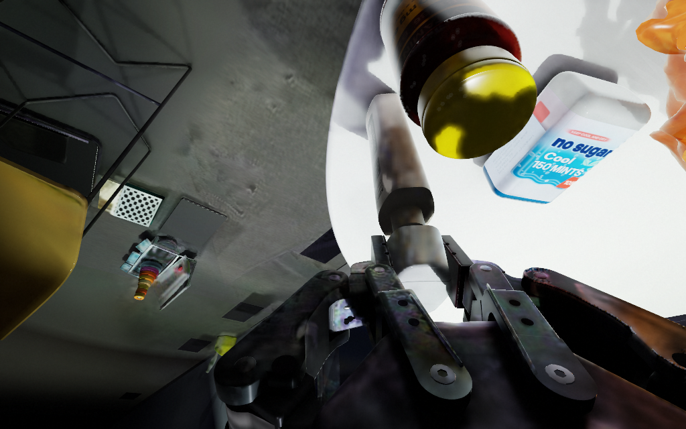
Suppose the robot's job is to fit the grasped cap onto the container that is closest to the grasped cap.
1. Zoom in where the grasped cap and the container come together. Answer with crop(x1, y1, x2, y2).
crop(340, 210, 450, 320)
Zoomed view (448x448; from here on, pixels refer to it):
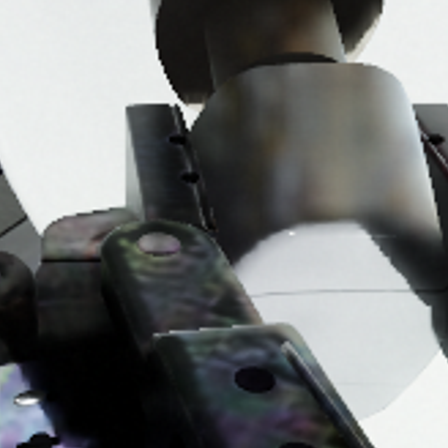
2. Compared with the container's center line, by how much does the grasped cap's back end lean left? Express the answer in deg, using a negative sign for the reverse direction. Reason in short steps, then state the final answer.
Leading end at (292, 180)
20 mm back along its center line: (319, 317)
If it were straight, that would be at (323, 324)
The difference has a component of 2.0 px left
At about 8.6 px/mm, that's 2.0 / 8.6 = 0.2 mm
Its back end leans asin(0.2 / 20) = 1° that way, so its leading end points right
Answer: +1
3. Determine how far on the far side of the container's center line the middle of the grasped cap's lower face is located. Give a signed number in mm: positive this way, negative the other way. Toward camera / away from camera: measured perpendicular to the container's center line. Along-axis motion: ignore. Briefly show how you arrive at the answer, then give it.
Leading end at (292, 180), container at (285, 94)
Gap along the axis ≈ 12.0 mm
Pushed straight on, it lands at (276, 104)
Its miss has a component of 8.5 px away from the camera
Scale that way ≈ 4.19 px/mm
Offset = 8.5 / 4.19 = 2.0 mm
Answer: +2.0
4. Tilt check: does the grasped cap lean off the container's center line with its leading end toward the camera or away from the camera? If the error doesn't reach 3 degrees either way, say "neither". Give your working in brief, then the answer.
If it were straight, the grasped cap would be seen about 59° from end-on
It's seen about 54° from end-on
Its back end leans 59 - 54 = 5° toward the camera, so its leading end points away from the camera
Answer: Away
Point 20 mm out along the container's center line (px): (314, 225)
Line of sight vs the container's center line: 56 degrees
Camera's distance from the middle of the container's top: 16.9 cm
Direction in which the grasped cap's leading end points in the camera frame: [0.00, -0.71, 0.70]
